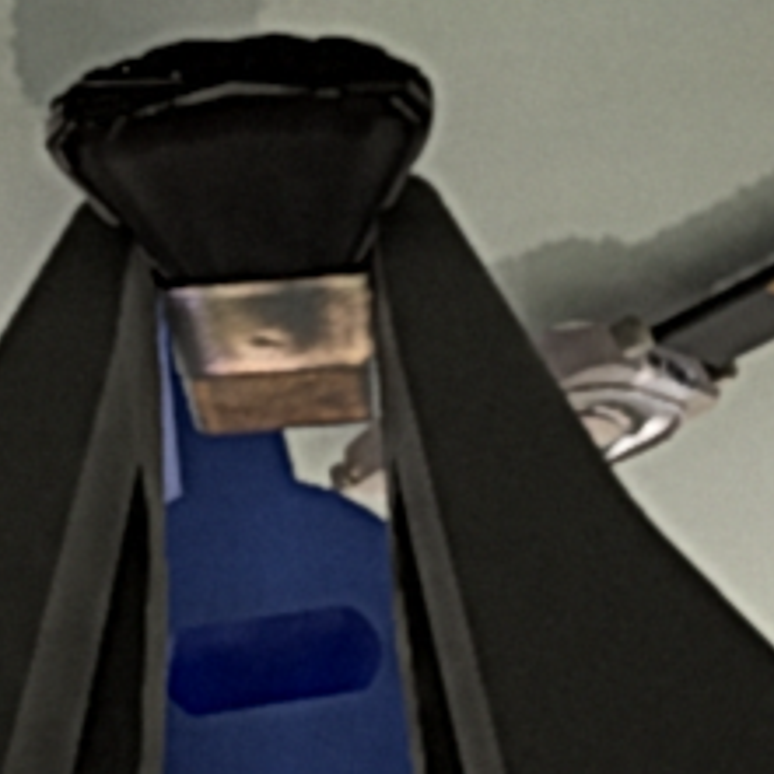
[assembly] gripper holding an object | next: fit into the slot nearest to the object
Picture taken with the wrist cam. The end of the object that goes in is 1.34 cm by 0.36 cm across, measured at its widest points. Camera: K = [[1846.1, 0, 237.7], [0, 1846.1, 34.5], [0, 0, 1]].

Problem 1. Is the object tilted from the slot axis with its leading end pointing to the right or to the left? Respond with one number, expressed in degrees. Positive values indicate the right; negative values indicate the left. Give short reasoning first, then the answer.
Leading end at [287, 410]
30 mm back along its center line: [248, 178]
If it were straight, that would be at [353, 168]
The difference has a component of 96.5 px to the left
At about 19.11 px/mm, that's 96.5 / 19.11 = 5.0 mm
Its back end leans asin(5.0 / 30) = 10° that way, so its leading end points to the right
Answer: 10
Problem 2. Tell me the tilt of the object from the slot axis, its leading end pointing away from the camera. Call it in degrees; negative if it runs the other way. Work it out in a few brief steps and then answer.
Leading end at [287, 410]
30 mm back along its center line: [248, 178]
If it were straight, that would be at [353, 168]
The difference has a component of 35.2 px nearer to the camera
At about 16.13 px/mm, that's 35.2 / 16.13 = 2.2 mm
Its back end leans asin(2.2 / 30) = 4° that way, so its leading end points further from the camera
Answer: 4
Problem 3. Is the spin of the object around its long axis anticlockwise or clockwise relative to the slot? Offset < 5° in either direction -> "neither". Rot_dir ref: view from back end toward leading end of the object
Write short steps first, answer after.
Across its leading end, its midline runs from [196, 417] to [378, 403]
Matched to the slot, that would run from [197, 429] to [377, 392]
So it's rolled about 8° clockwise
Answer: clockwise
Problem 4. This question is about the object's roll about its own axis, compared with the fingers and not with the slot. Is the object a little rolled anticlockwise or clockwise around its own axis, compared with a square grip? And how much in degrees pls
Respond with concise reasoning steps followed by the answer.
Across its leading end, its midline runs from [196, 417] to [378, 403]
Square in the fingers, that would run from [196, 416] to [379, 405]
So it's rolled about 1° anticlockwise
Answer: anticlockwise, 1°
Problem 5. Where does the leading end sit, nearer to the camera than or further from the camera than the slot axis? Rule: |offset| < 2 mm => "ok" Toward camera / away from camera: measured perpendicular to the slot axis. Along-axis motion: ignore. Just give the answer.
further
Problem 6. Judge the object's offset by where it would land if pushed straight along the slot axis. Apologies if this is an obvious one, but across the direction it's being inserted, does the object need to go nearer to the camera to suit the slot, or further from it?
nearer
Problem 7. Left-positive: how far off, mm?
4.0 mm
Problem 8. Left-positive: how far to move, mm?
-4.0 mm
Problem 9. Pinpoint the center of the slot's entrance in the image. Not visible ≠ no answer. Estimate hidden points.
[272, 659]
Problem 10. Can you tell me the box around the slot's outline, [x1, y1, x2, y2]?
[161, 606, 380, 714]
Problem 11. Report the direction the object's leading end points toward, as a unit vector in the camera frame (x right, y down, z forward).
[0.09, 0.57, 0.82]
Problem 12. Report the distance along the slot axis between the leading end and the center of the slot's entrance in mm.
22.6 mm
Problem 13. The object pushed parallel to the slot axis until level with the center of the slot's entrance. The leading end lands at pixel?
[252, 537]
